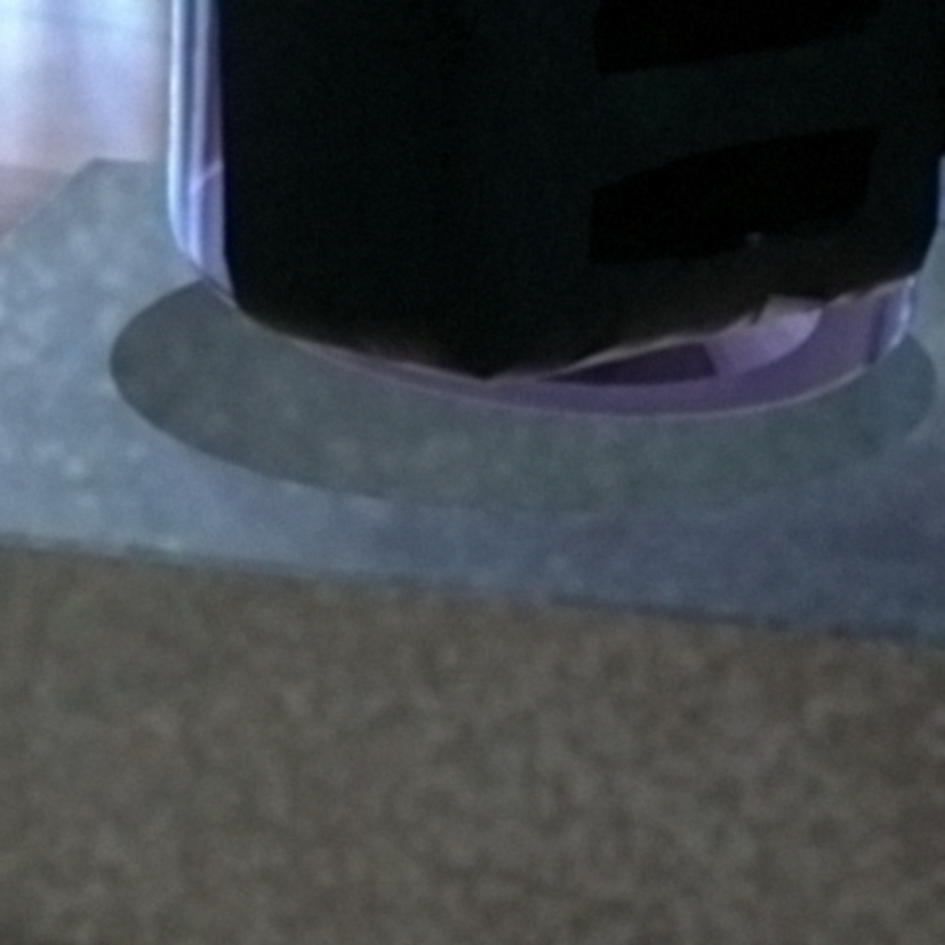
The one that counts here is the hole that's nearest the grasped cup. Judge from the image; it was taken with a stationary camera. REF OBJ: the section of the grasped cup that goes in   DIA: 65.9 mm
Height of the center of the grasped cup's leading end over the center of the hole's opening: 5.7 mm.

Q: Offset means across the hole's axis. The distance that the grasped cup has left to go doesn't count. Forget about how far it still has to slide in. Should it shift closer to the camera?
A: Yes
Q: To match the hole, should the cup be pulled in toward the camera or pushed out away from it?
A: Pulled in
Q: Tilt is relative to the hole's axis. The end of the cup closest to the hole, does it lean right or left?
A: It leans left.
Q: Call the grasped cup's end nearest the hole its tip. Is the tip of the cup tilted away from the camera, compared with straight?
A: Yes
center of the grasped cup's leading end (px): (536, 260)
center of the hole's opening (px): (516, 358)
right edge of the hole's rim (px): (936, 371)
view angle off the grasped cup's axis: 67°
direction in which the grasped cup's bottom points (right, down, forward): [-0.07, 0.89, 0.45]
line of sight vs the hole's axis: 70°
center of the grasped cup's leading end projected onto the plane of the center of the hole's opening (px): (534, 323)
